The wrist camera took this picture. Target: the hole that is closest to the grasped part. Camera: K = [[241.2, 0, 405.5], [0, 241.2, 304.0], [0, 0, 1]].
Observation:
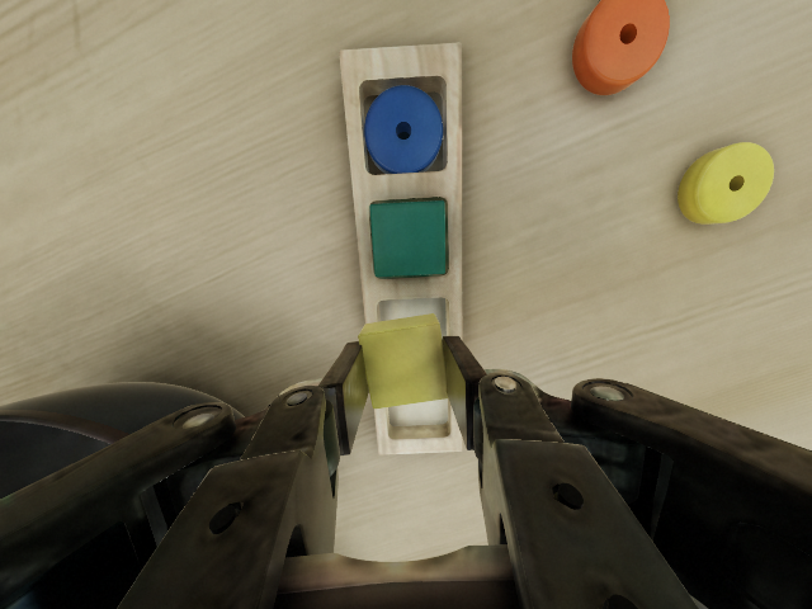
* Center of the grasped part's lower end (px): (405, 351)
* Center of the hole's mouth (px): (414, 332)
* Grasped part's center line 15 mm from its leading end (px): (405, 366)
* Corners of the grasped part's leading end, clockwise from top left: (364, 323), (434, 312), (444, 378), (377, 388)
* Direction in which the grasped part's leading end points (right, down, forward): [0.00, -0.19, 0.98]
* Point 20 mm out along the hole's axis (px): (415, 346)
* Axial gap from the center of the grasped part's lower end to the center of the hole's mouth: 25.9 mm
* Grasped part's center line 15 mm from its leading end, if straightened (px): (404, 367)
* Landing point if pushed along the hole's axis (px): (405, 332)
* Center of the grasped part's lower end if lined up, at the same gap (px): (416, 351)
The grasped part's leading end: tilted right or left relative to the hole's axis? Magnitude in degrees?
0°
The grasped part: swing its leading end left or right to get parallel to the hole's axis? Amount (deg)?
0°
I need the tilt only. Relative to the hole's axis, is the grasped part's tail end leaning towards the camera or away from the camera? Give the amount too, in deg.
Towards, 2°
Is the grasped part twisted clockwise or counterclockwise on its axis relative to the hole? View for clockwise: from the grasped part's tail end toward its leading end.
Counterclockwise
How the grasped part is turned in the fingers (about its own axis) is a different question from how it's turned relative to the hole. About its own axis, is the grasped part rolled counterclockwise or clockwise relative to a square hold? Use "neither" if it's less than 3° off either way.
Counterclockwise
